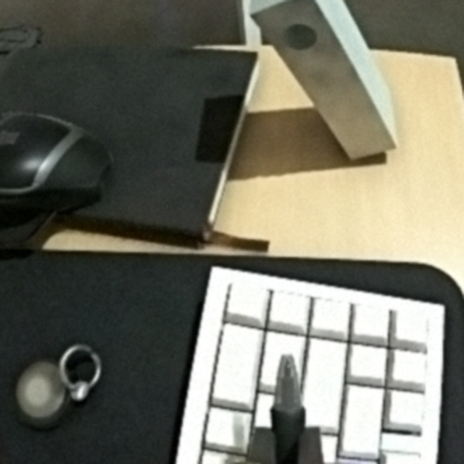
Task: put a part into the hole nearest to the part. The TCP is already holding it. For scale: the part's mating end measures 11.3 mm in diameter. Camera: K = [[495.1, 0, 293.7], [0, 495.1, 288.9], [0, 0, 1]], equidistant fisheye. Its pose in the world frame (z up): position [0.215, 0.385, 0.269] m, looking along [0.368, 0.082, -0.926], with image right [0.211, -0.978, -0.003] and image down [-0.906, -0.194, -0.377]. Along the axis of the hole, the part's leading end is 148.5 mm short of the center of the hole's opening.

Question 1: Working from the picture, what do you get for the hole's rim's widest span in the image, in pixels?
35
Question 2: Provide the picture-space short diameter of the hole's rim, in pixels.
26
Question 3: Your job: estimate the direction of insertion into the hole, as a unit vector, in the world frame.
[0.98, 0.20, 0.00]
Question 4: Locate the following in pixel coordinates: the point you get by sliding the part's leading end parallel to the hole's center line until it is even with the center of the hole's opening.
(294, 37)
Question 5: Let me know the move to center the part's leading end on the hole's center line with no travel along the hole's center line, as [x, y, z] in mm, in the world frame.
[0.5, -2.4, -0.2]
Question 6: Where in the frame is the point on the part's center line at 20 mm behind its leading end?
(288, 415)
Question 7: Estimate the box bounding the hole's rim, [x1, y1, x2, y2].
[282, 24, 317, 50]
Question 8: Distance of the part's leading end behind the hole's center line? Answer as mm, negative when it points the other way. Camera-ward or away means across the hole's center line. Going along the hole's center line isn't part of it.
-0.1
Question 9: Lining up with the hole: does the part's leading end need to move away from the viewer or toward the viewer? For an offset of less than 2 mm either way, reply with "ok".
ok
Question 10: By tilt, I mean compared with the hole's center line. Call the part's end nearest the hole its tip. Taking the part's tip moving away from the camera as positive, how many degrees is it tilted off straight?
-25°
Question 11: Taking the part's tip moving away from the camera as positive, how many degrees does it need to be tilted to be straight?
25°
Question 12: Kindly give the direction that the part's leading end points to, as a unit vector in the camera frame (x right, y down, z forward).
[-0.01, -1.00, -0.05]
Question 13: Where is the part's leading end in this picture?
(287, 354)
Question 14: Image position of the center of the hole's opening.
(299, 37)
